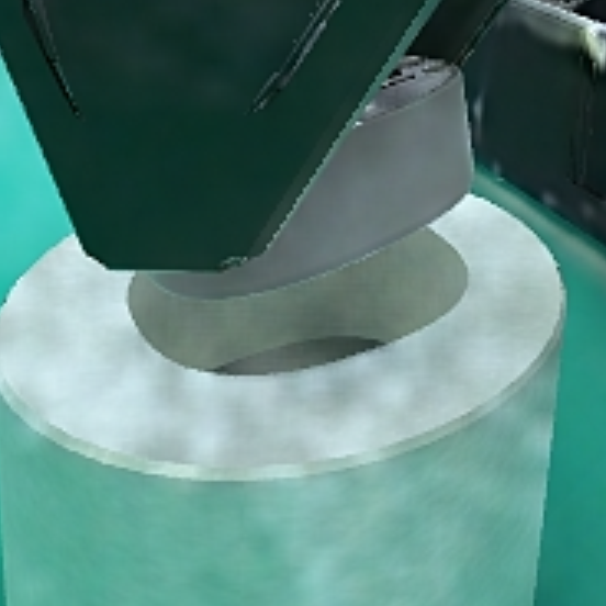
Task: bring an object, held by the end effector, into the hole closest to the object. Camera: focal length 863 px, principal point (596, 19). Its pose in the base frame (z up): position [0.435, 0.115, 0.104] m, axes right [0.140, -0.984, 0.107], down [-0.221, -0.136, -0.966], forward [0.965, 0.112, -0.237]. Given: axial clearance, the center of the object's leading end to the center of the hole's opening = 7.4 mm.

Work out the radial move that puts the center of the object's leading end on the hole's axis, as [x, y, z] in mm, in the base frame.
[3.2, 2.3, 0.0]
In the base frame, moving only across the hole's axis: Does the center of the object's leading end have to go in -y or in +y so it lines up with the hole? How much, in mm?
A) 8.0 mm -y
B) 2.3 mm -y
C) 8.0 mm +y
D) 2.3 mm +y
D
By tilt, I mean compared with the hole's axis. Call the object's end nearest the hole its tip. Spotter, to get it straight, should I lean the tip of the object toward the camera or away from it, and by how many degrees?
Away from the camera, 7°
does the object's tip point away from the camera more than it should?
no
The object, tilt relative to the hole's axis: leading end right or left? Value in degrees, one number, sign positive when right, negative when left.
14
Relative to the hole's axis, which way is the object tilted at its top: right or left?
left
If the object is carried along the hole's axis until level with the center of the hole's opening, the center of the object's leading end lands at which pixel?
(315, 299)
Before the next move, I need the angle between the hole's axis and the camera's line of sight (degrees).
59°
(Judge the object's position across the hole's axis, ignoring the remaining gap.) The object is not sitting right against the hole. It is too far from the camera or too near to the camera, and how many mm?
Too near to the camera, by 3.9 mm.
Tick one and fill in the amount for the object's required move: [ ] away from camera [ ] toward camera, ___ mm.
Away from camera, 3.9 mm
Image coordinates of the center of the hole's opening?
(307, 275)
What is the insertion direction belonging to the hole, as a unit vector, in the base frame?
[0.00, 0.00, -1.00]
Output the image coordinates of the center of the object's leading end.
(318, 221)
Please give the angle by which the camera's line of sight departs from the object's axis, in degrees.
70°
